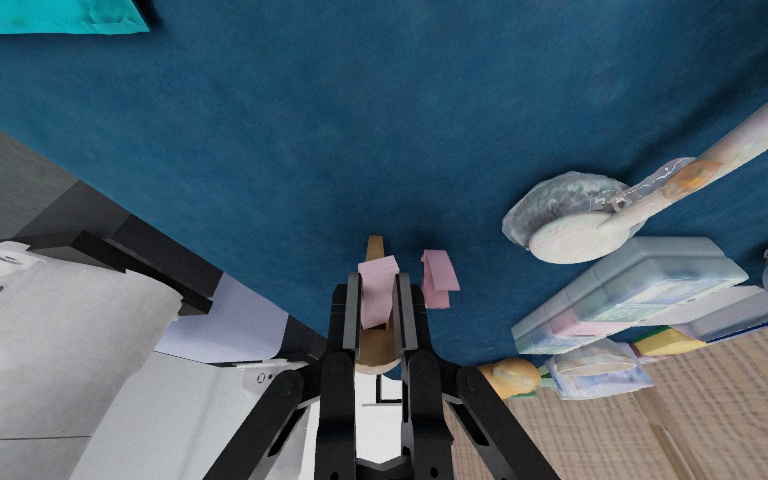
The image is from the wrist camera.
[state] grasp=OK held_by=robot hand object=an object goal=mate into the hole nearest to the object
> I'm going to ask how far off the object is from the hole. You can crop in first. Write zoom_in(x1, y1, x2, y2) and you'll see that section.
zoom_in(330, 260, 430, 360)
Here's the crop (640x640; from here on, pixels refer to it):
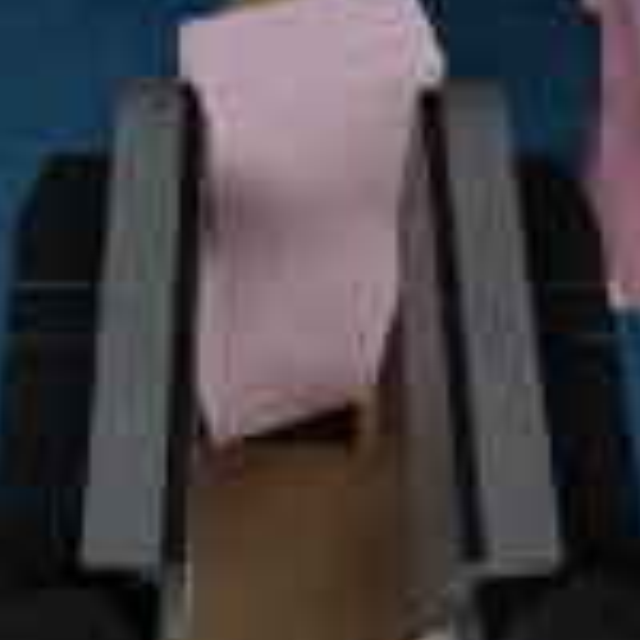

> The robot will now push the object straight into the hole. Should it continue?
No. Twist the object 18.8 degrees clockwise, as seen from its rear end. Then slide it straight in.

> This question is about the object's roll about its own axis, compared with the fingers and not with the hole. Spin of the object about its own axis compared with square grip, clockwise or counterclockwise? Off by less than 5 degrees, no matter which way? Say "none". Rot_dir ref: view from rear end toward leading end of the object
Counterclockwise
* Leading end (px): (279, 375)
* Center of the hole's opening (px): (279, 380)
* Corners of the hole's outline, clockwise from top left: (186, 317), (374, 322), (375, 445), (178, 441)
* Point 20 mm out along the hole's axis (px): (284, 315)
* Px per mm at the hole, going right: 8.6
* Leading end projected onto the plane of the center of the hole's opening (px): (279, 377)
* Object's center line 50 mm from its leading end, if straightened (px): (296, 186)
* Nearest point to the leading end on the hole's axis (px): (279, 378)
